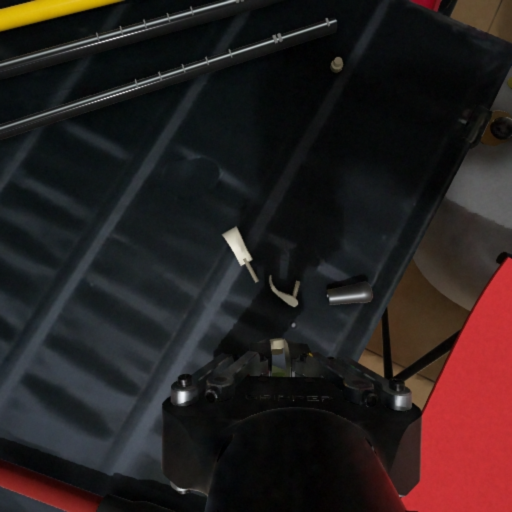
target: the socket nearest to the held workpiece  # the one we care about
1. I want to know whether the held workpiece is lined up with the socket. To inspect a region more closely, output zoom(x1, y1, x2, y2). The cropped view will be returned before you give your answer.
zoom(250, 310, 350, 410)
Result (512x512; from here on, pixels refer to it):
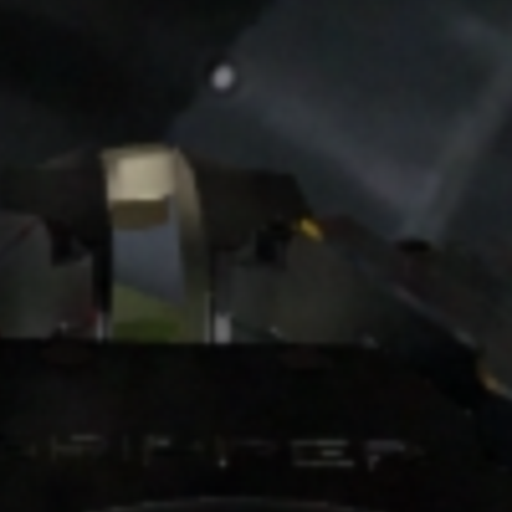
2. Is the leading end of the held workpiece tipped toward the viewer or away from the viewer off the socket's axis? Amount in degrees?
toward, 2 degrees
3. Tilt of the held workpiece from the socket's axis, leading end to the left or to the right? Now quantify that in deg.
left, 1 degree
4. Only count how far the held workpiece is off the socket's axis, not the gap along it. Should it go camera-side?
Yes.
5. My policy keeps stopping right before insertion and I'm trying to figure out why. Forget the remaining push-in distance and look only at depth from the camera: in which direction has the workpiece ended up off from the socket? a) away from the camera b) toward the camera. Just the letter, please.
a
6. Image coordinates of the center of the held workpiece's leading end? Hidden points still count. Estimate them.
[140, 224]
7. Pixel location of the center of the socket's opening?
[134, 333]
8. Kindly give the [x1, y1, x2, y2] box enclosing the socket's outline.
[84, 319, 184, 348]
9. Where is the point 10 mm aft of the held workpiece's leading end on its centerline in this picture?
[131, 151]
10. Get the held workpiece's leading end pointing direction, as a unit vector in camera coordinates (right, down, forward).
[0.11, 0.98, -0.15]
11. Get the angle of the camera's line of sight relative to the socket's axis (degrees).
76 degrees
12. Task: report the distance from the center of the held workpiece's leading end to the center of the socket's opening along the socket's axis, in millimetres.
12.3 mm
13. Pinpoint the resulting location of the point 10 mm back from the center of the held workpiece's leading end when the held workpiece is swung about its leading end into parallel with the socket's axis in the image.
[131, 151]
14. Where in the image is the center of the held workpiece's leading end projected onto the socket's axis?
[122, 239]
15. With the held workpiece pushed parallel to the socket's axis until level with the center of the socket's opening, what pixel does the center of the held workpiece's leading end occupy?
[152, 315]
